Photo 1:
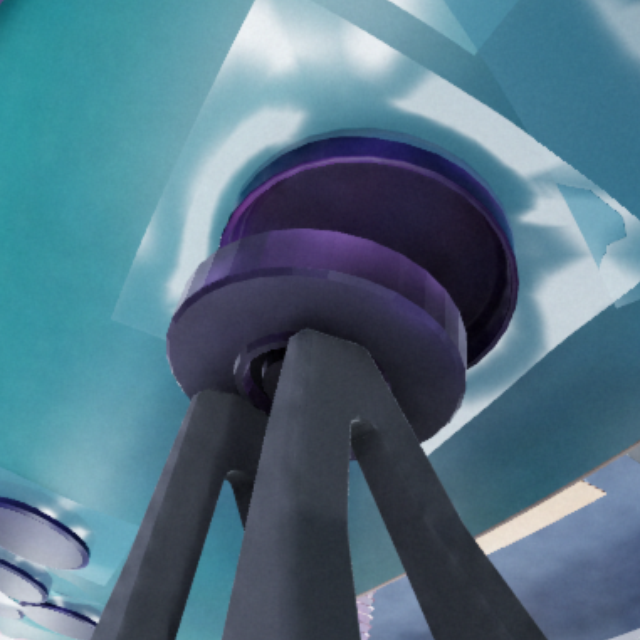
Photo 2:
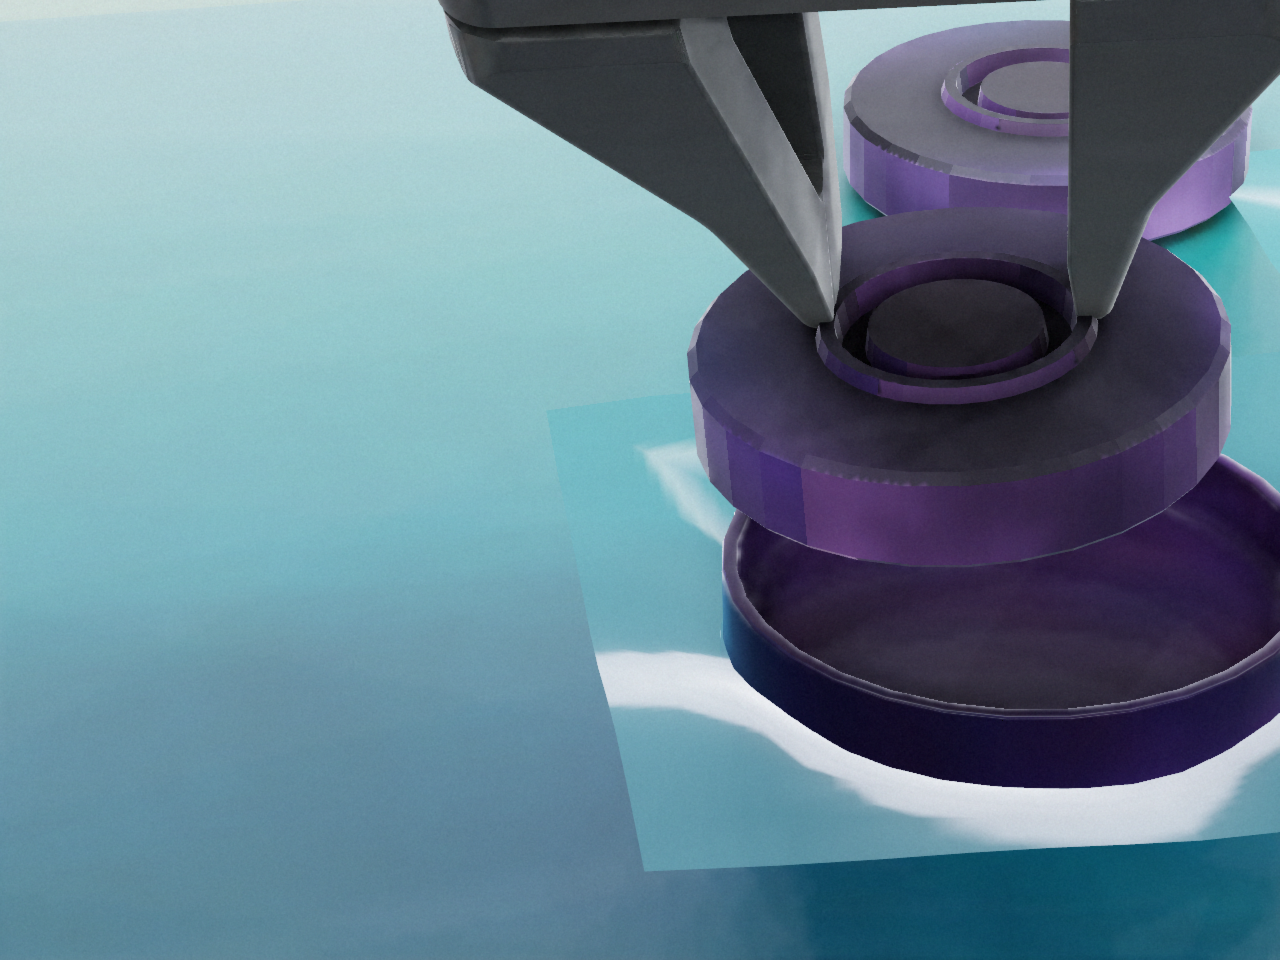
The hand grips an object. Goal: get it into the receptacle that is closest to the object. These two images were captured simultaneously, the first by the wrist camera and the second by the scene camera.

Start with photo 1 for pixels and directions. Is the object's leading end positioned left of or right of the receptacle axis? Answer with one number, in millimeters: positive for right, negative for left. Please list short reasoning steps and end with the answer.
Leading end at (321, 335), receptacle at (365, 292)
Gap along the axis ≈ 11.7 mm
Pushed straight in, it lands at (329, 295)
Its miss has a component of 34.3 px left
Scale that way ≈ 4.93 px/mm
Offset = 34.3 / 4.93 = 7.0 mm
Answer: -7.0
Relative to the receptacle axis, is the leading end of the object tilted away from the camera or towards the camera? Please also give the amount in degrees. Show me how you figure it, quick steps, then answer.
Leading end at (321, 335)
10 mm back along its center line: (313, 376)
If it were straight, that would be at (313, 373)
The difference has a component of 3.0 px away from the camera
At about 3.69 px/mm, that's 3.0 / 3.69 = 0.8 mm
Its back end leans asin(0.8 / 10) = 5° that way, so its leading end points towards the camera
Answer: 5° towards
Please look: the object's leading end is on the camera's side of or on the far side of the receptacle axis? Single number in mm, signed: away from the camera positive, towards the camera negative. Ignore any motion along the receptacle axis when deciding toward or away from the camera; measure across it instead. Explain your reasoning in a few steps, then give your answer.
Photo 1: leading end at (321, 335), receptacle at (365, 292)
Photo 2: leading end at (961, 431), receptacle at (1018, 550)
Let g be the gap along the axis, d the offset away from photo 1's camera, and s the offset to the right in photo 1
s ≈ -7.0 mm
In photo 1 it looks 9.3 mm out along the axis: 0.64 g + 0.77 d + 0.03 s = 9.3
In photo 2 it looks 12.1 mm out along the axis: 0.86 g - 0.31 d - 0.41 s = 12.1
Solving: g = 11.7 mm, d = 2.6 mm
Answer: 2.6
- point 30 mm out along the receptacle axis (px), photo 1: (348, 406)
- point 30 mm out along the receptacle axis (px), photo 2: (1026, 291)
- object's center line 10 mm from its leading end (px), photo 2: (957, 347)
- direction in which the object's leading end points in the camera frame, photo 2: [0.10, 0.84, 0.53]
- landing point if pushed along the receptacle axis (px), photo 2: (959, 528)
